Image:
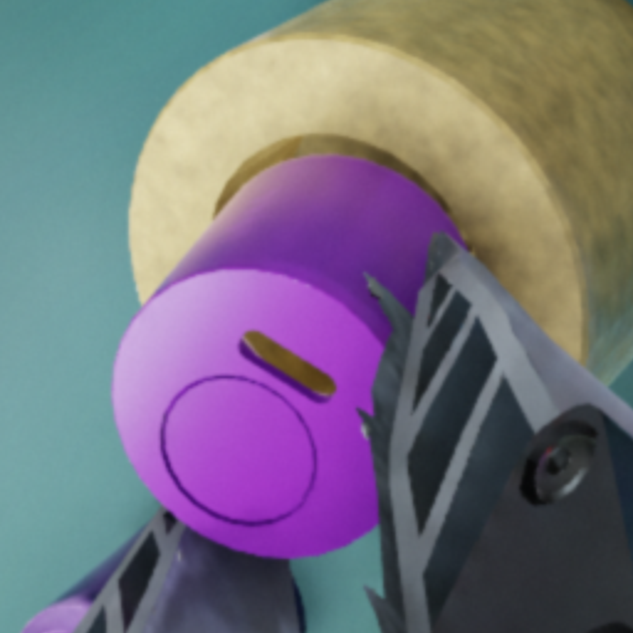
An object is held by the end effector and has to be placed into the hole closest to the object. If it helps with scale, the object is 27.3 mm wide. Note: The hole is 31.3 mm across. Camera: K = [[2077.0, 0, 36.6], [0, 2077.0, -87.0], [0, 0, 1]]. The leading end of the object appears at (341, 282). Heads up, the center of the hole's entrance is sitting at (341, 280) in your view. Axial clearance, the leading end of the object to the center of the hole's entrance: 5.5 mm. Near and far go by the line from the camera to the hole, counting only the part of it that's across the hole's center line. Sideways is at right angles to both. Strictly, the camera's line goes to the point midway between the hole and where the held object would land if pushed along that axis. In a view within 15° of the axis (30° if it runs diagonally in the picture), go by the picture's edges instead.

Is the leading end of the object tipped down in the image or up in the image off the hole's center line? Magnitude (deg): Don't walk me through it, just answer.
up, 9 degrees
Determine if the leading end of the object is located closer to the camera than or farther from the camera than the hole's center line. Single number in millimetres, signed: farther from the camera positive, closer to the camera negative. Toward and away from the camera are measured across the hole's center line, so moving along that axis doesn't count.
-3.6
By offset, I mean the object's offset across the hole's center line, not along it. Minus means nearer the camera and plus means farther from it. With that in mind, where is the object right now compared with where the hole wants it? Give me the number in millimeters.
-3.6 mm
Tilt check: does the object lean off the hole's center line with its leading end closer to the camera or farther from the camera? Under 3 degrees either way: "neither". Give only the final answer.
farther
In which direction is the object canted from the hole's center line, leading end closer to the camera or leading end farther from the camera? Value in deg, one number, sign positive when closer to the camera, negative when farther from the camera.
-9
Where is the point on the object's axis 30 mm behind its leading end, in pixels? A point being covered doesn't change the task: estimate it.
(258, 415)
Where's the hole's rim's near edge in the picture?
(445, 200)
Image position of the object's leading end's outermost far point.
(247, 358)
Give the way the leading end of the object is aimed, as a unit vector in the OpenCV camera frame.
[0.37, -0.22, 0.90]
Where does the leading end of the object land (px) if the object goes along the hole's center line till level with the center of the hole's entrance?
(365, 264)
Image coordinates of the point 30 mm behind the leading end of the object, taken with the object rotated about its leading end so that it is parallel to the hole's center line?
(188, 398)
